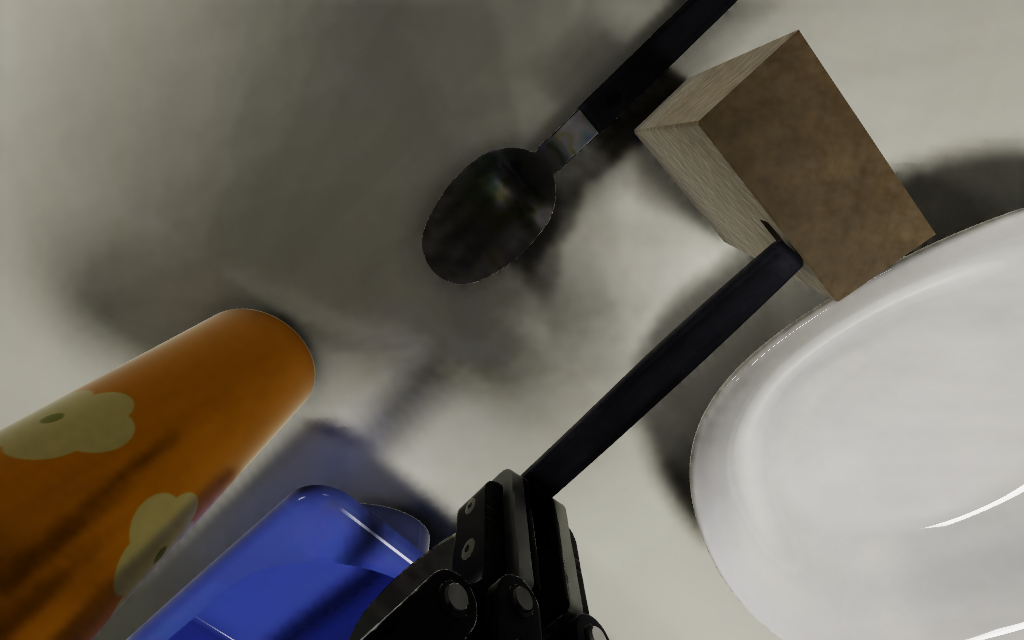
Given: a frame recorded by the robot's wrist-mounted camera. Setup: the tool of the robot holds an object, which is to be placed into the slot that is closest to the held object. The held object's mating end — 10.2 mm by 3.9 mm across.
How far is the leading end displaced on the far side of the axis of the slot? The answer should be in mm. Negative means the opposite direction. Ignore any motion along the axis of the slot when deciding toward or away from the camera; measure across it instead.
-3.6

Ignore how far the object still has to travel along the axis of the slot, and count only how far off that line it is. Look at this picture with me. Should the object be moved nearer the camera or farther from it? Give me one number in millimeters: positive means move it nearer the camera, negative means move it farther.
-3.6 mm

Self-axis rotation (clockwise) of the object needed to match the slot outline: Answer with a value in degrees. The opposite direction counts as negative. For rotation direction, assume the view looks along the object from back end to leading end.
5

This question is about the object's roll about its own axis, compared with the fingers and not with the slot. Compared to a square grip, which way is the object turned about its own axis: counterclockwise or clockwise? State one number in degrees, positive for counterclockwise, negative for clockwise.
10

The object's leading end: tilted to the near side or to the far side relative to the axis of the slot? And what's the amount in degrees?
1° to the near side

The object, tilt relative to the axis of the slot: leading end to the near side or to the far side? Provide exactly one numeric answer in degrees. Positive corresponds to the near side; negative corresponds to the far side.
1
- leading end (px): (792, 250)
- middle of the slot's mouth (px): (776, 237)
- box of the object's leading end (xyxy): [778, 238, 806, 262]
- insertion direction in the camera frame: [0.71, -0.63, -0.30]
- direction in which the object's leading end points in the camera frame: [0.64, -0.71, -0.29]

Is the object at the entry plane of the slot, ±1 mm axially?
yes
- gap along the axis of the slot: 0.4 mm
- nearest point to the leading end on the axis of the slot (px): (775, 238)
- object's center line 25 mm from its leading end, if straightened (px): (708, 314)
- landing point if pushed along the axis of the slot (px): (793, 249)
